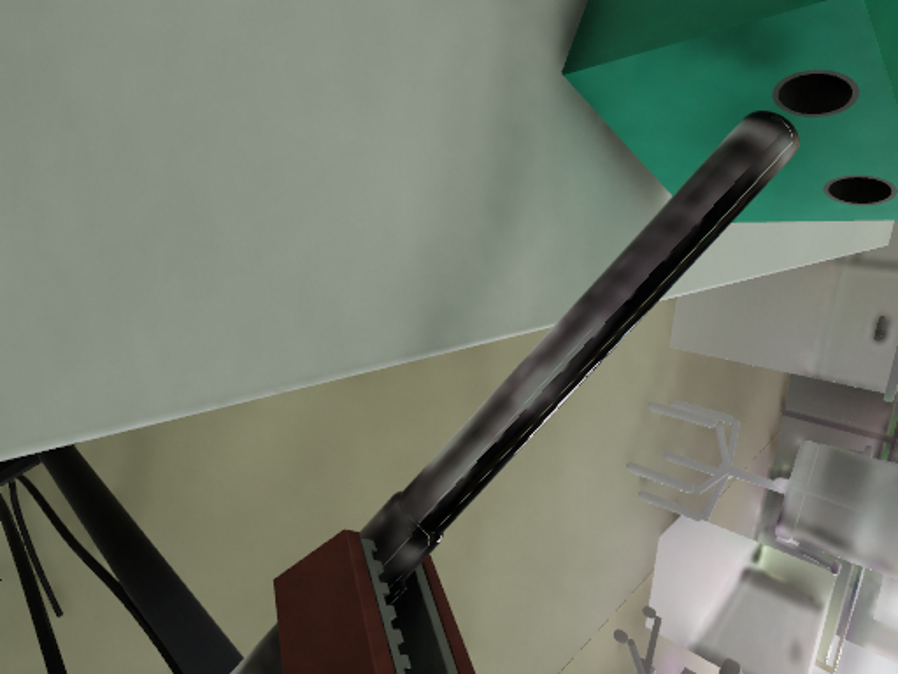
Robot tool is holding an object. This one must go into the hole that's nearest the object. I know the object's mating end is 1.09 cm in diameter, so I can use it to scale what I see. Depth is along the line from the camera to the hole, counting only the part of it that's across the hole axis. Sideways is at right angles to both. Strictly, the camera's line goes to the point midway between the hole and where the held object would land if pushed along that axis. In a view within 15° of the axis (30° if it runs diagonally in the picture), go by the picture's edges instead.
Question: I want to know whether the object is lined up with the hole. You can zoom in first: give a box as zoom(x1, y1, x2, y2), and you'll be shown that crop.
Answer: zoom(508, 0, 898, 390)
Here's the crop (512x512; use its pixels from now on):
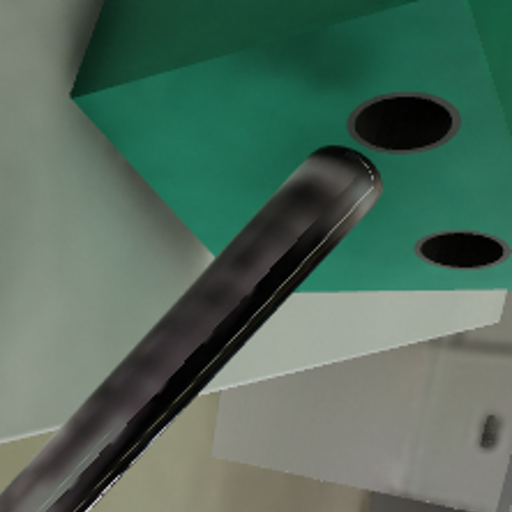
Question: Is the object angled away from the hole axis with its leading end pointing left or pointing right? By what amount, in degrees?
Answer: right, 24°
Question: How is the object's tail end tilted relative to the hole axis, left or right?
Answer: left
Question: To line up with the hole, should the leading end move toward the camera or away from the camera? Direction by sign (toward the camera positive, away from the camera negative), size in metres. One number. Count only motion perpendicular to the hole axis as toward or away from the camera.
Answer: -0.0049
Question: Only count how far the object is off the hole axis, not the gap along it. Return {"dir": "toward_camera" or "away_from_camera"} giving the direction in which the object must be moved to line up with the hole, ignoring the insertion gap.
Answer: {"dir": "away_from_camera"}
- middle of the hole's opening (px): [401, 124]
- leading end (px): [351, 168]
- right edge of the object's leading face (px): [388, 187]
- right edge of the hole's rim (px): [451, 128]
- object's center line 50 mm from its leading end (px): [99, 441]
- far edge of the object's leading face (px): [346, 190]
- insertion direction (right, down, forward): [0.35, -0.93, 0.10]
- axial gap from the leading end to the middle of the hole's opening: 0.0106 m
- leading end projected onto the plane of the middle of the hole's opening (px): [373, 99]
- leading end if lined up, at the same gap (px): [380, 192]
